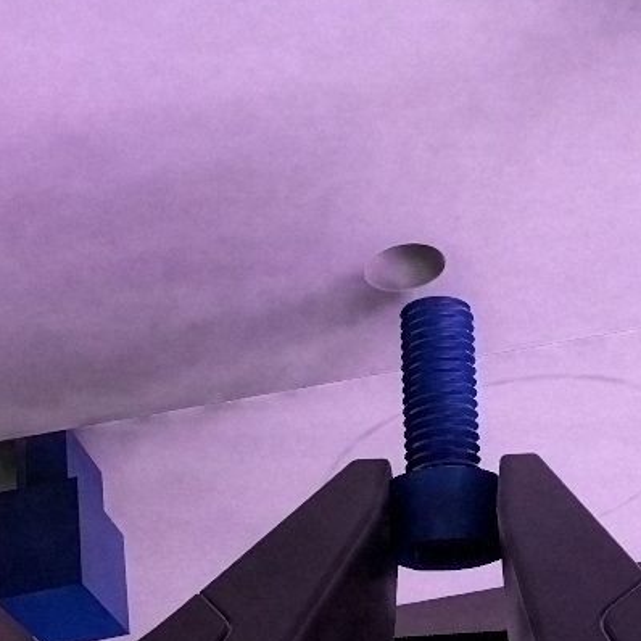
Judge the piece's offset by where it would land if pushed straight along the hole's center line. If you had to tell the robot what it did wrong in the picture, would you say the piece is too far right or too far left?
I'd say it's too far right.
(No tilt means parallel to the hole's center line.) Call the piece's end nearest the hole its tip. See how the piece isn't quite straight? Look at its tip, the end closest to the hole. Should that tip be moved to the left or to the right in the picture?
Left
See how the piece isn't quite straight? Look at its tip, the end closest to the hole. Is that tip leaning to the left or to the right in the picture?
Right
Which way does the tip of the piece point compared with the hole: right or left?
Right
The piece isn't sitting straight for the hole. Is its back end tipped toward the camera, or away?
Away
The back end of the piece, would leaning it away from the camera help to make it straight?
No
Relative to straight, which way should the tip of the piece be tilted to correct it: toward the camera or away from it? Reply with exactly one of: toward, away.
away
